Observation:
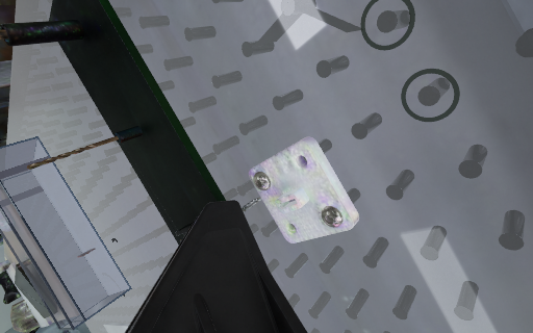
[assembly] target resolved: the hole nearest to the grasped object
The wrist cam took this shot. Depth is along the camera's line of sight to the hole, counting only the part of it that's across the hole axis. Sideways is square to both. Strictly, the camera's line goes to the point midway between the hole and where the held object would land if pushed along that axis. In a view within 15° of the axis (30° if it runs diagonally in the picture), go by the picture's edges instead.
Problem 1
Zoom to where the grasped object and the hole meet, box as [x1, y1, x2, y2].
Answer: [220, 130, 330, 240]
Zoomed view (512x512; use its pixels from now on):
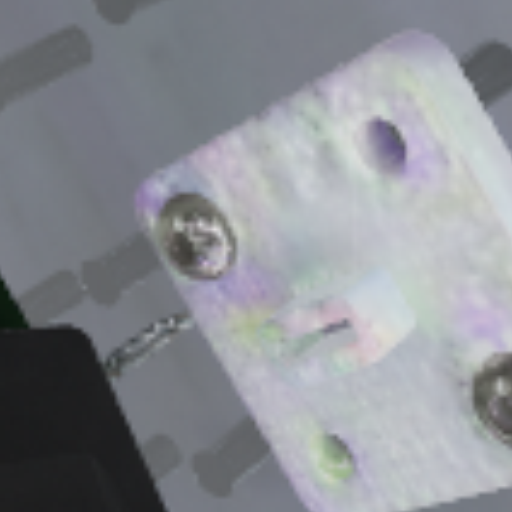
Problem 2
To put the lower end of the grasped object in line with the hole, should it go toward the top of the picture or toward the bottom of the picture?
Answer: Down
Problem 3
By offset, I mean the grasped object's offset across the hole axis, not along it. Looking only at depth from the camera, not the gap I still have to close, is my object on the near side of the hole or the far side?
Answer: It's on the far side.
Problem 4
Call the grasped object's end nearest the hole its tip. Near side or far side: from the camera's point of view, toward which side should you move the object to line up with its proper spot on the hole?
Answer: Near side
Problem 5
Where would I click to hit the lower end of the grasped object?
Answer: (183, 315)
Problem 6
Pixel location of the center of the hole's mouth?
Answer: (315, 343)
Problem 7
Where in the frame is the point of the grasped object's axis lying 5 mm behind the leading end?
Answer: (146, 342)
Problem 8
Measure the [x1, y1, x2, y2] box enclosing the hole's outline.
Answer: [273, 317, 359, 368]
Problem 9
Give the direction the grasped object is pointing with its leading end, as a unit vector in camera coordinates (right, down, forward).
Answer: [0.61, -0.37, 0.70]
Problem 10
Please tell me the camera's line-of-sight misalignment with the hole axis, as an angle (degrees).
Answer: 47°
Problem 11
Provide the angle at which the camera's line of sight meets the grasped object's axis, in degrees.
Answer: 50°
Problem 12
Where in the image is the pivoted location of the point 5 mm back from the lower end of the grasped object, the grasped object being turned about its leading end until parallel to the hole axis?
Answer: (146, 342)
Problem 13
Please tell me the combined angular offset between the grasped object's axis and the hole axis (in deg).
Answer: 0°
